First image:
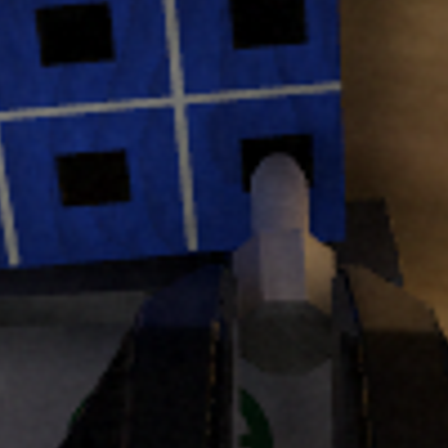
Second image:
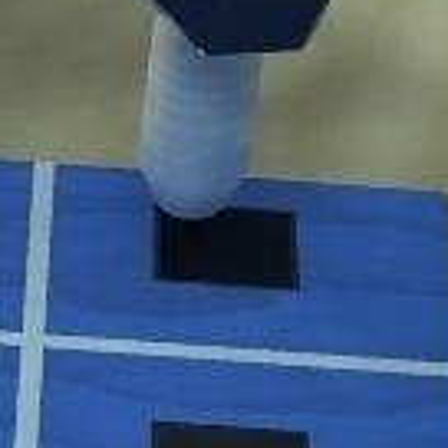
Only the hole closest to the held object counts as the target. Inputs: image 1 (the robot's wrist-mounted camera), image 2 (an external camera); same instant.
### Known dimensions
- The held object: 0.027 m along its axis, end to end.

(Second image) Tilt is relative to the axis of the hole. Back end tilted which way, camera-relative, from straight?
Toward the camera.
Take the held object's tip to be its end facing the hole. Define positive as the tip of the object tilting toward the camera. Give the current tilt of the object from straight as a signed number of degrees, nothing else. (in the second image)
-4
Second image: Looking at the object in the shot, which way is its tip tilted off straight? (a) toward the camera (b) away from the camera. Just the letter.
b
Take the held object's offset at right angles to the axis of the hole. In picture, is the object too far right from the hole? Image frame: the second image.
No
